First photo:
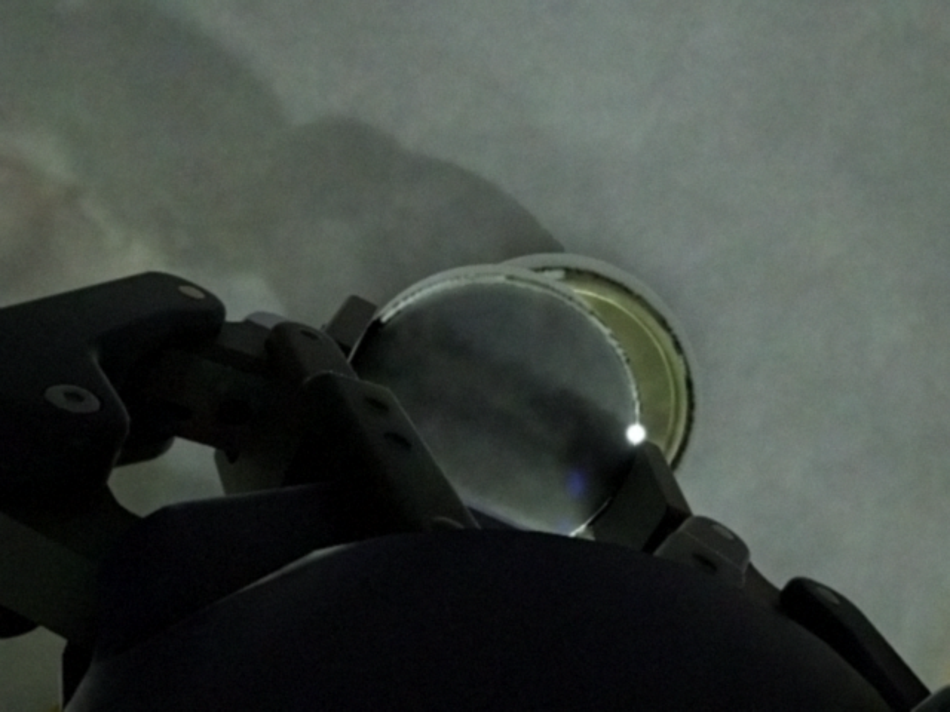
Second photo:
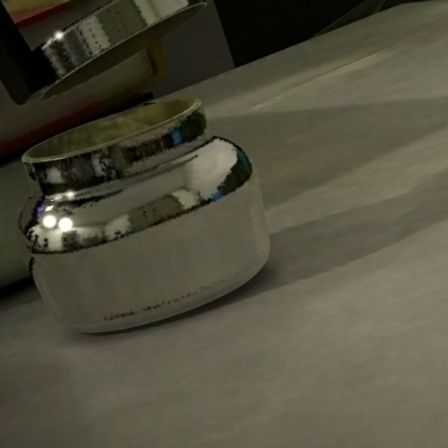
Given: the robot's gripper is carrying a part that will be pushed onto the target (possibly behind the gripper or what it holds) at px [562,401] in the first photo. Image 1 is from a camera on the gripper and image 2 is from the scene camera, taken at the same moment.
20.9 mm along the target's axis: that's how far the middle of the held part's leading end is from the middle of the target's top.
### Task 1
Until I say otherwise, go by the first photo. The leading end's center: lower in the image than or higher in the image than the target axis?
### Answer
Lower
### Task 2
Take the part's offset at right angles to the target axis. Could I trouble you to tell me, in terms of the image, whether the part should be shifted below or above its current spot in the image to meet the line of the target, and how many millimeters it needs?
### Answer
Above, 1 mm
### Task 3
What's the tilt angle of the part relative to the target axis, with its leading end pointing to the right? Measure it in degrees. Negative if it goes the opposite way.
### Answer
0
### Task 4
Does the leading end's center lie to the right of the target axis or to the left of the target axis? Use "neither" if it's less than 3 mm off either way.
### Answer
Left
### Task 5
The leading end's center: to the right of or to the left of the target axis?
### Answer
Left
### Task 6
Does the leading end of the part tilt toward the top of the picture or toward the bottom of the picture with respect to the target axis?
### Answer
Up
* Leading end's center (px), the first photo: (488, 406)
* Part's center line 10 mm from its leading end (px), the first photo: (488, 421)
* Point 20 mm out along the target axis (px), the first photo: (571, 403)
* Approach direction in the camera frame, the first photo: [0.01, 0.03, 1.00]
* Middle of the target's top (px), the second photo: (110, 127)
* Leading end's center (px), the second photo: (123, 51)
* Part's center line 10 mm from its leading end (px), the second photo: (108, 25)
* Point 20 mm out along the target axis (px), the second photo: (91, 69)
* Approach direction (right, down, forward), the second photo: [0.28, 0.93, 0.22]
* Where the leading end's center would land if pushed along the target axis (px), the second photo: (143, 111)
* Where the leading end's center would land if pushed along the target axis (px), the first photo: (487, 404)
